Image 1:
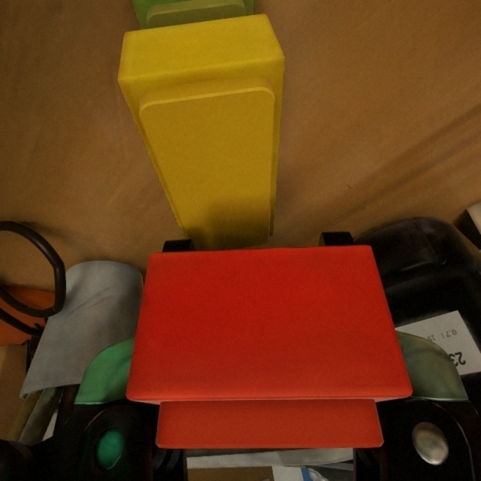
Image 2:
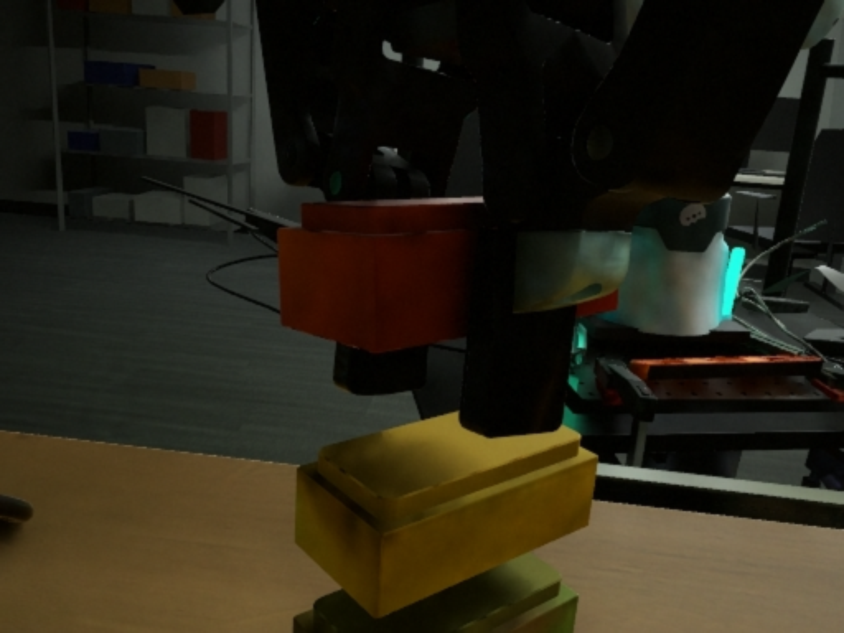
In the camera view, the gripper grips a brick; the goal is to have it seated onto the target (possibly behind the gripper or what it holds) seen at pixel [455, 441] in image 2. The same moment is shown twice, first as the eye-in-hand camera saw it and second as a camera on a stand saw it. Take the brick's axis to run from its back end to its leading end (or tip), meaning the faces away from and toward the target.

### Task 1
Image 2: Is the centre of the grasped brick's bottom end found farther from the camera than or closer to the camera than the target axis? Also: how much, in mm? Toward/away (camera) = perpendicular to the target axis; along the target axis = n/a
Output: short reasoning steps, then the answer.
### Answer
Image 2: leading end at (457,317), target at (455,441)
Image 1: leading end at (259,314), target at (222,197)
Let g be the gap along the axis, d the offset away from image 2's camera, and s the offset to the right in image 2
s ≈ -1.9 mm
In image 2 it looks 24.8 mm out along the axis: 0.91 g + 0.42 d = 24.8
In image 1 it looks 28.3 mm out along the axis: 0.76 g - 0.42 d - 0.49 s = 28.3
Solving: g = 31.2 mm, d = -8.6 mm
So: 8.6 mm closer

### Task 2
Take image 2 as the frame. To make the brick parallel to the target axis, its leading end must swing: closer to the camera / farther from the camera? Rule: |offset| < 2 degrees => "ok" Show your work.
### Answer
Leading end at (457,317)
20 mm back along its center line: (457,218)
If it were straight, that would be at (465,220)
The difference has a component of 1.5 px farther from the camera
At about 0.78 px/mm, that's 1.5 / 0.78 = 1.9 mm
Its back end leans asin(1.9 / 20) = 5° that way, so its leading end points closer to the camera
So: farther

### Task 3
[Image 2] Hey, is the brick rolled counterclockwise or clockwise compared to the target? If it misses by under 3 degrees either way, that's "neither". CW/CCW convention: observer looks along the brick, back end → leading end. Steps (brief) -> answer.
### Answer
Across its leading end, its midline runs from (322,339) to (561,301)
Matched to the target, that would run from (322,339) to (562,301)
So it's rolled about 0°
So: neither

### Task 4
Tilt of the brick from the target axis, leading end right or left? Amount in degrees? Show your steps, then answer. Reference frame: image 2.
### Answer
Leading end at (457,317)
20 mm back along its center line: (457,218)
If it were straight, that would be at (465,220)
The difference has a component of 8.2 px left
At about 5.06 px/mm, that's 8.2 / 5.06 = 1.6 mm
Its back end leans asin(1.6 / 20) = 5° that way, so its leading end points right
So: 5 degrees right
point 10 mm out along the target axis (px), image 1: (226,227)
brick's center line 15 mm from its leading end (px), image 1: (262,385)
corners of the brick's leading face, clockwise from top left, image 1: (148,251), (372,243), (309,343), (211,345)
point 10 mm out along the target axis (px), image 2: (459,400)
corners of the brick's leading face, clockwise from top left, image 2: (279,326), (512,293), (619,310), (374,354)
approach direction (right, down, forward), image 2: [-0.07, 0.96, 0.28]
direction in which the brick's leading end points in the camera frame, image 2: [0.01, 0.98, 0.18]
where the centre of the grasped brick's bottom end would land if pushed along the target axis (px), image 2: (445,457)
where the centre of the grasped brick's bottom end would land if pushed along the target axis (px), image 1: (241,210)
